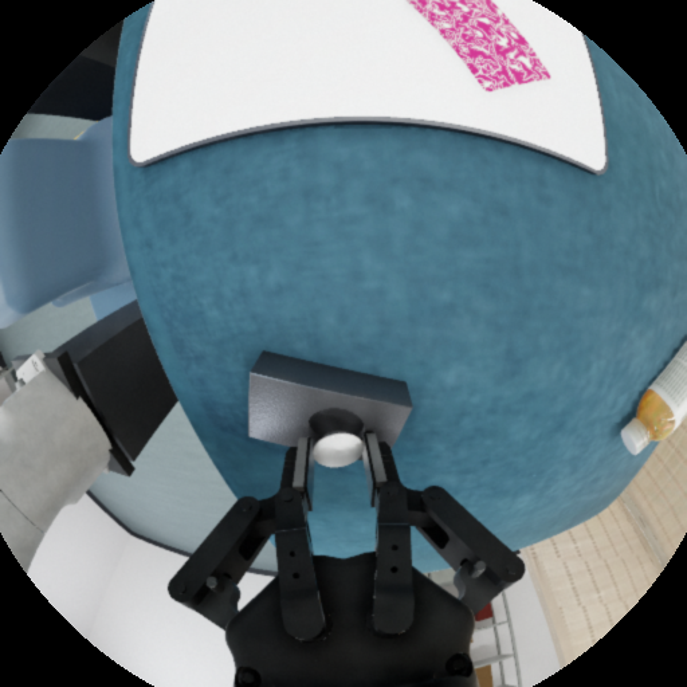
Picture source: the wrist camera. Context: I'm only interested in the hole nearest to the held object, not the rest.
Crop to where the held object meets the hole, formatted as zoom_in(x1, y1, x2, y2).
zoom_in(250, 360, 390, 500)
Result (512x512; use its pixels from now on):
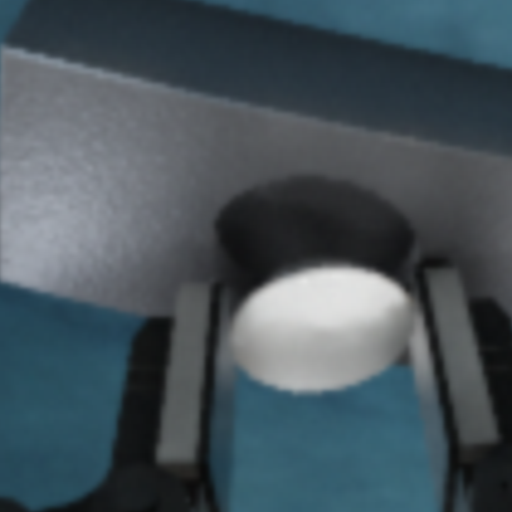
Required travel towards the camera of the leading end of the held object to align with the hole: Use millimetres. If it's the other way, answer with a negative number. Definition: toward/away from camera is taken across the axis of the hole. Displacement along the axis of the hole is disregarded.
5.1
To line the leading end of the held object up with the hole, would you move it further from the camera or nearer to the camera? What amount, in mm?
5.1 mm nearer
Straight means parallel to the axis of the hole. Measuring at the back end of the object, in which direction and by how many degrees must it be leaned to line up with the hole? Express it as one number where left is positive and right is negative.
+11.0°
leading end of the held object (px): (316, 299)
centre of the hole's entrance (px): (313, 255)
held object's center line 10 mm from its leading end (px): (325, 347)
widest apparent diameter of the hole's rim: 209 px
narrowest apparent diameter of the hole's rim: 144 px
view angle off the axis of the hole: 45.3°
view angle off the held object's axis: 48.7°
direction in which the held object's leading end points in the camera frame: [-0.15, -0.45, 0.88]
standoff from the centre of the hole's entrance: 4.8 mm
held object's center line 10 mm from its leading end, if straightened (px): (313, 347)
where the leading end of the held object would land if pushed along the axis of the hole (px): (318, 277)
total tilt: 11.0°
